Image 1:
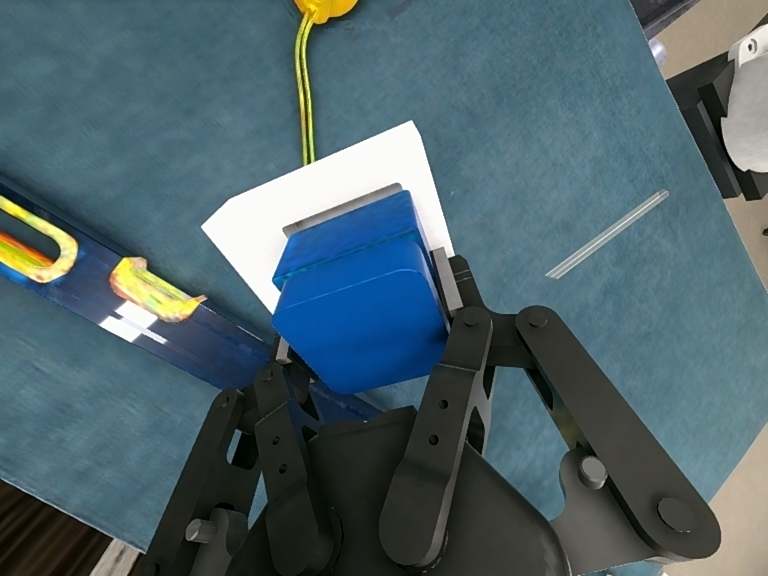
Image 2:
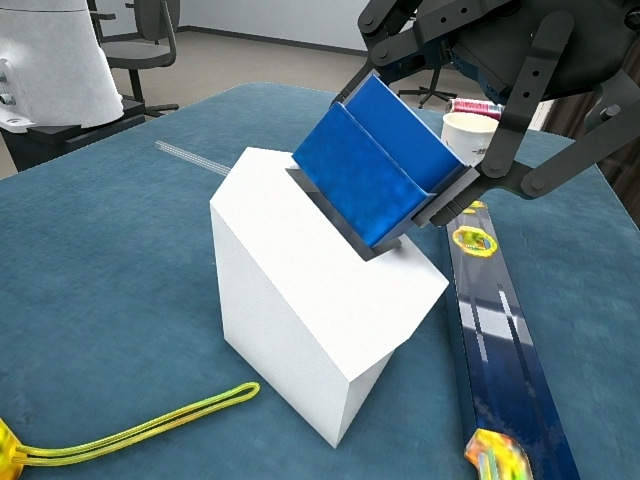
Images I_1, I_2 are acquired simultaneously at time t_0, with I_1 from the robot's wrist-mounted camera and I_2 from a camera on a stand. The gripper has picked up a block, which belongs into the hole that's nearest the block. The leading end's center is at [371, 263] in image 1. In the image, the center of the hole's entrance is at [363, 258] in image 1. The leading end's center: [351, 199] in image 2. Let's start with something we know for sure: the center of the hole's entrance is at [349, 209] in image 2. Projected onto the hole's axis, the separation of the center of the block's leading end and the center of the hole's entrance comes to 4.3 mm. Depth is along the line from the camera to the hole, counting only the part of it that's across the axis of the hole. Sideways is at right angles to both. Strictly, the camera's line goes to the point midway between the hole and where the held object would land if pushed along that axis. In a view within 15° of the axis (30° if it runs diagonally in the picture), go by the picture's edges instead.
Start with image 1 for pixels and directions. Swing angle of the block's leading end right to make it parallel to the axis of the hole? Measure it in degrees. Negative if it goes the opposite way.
0
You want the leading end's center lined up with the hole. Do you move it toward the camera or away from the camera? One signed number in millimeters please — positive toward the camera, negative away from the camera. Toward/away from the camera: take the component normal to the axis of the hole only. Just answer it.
1
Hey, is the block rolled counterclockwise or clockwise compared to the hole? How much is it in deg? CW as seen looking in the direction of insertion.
Counterclockwise, 1°
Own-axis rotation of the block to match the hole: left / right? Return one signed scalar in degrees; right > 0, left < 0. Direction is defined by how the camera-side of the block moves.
1
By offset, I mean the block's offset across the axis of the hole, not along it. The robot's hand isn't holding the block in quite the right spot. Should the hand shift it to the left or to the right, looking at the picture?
It should shift it to the left.
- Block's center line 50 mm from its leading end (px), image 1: [371, 335]
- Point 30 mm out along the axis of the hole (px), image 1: [361, 292]
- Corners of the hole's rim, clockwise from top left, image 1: [280, 228], [399, 180], [436, 284], [337, 315]
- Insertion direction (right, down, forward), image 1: [-0.02, -0.60, 0.80]
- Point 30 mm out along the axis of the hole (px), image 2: [386, 170]
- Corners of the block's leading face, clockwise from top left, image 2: [289, 155], [338, 164], [402, 235], [370, 248]
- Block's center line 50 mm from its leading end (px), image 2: [418, 131]
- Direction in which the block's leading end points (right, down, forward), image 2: [-0.65, 0.65, 0.40]
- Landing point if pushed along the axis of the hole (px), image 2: [346, 204]
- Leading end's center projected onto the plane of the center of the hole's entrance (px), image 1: [371, 259]
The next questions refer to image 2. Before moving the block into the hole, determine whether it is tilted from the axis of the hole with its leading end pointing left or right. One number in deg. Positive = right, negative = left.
-1
